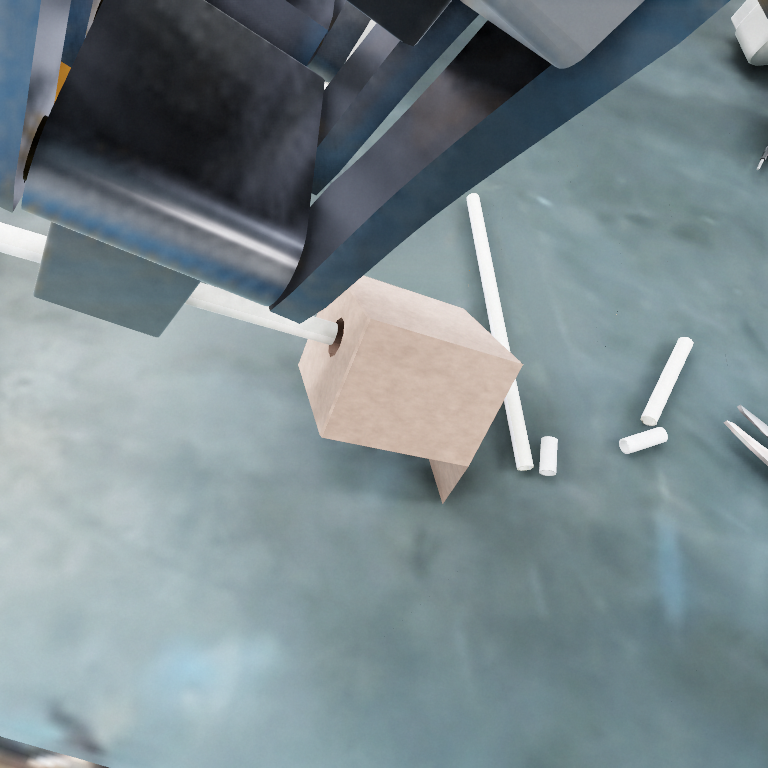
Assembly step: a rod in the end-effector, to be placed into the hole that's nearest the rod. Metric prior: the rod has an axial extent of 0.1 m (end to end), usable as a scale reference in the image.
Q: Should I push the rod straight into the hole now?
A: Yes. It's lined up and straight, so guide it straight in.
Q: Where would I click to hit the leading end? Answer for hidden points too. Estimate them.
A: [333, 334]
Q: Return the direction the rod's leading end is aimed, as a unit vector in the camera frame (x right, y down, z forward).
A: [0.89, 0.24, 0.39]
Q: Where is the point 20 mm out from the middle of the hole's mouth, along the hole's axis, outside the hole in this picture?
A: [252, 314]
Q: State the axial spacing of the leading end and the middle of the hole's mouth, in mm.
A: 0.8
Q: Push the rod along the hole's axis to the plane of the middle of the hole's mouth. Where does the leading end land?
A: [336, 335]
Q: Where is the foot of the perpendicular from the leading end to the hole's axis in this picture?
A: [332, 336]
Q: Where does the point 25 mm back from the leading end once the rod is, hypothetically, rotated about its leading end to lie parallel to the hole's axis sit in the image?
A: [226, 304]
